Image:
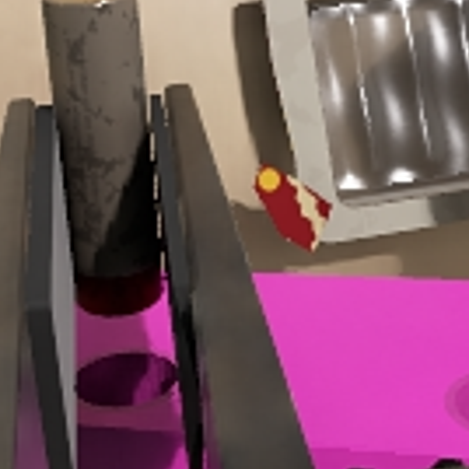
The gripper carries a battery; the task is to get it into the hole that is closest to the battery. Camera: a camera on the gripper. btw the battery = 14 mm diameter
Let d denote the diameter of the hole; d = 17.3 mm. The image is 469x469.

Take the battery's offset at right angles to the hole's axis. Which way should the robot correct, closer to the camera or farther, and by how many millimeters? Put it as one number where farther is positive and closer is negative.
+2.0 mm
